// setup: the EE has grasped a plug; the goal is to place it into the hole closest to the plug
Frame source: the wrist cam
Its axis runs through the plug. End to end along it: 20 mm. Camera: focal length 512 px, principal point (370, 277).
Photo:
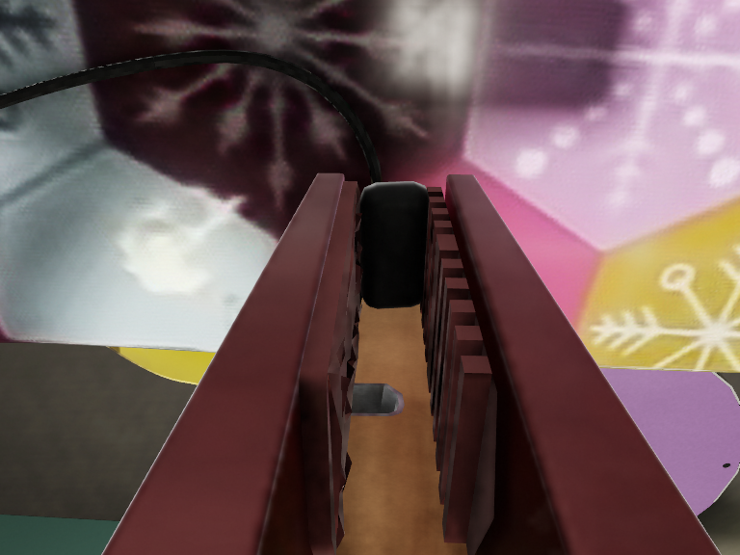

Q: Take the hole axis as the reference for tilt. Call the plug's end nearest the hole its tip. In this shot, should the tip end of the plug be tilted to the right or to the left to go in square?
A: It should be tilted to the left.
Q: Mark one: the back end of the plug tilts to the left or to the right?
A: left
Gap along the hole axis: 21 mm
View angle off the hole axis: 45°
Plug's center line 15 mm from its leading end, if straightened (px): (405, 216)
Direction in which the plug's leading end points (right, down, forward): [0.00, 0.85, 0.52]
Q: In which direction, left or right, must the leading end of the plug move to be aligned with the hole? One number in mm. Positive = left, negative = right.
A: 2
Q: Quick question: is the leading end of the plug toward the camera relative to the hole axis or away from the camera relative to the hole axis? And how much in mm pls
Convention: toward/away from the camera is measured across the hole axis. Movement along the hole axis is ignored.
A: 0 mm
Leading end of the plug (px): (392, 303)
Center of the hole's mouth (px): (368, 398)
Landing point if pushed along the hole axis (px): (377, 399)
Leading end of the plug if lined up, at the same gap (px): (381, 302)
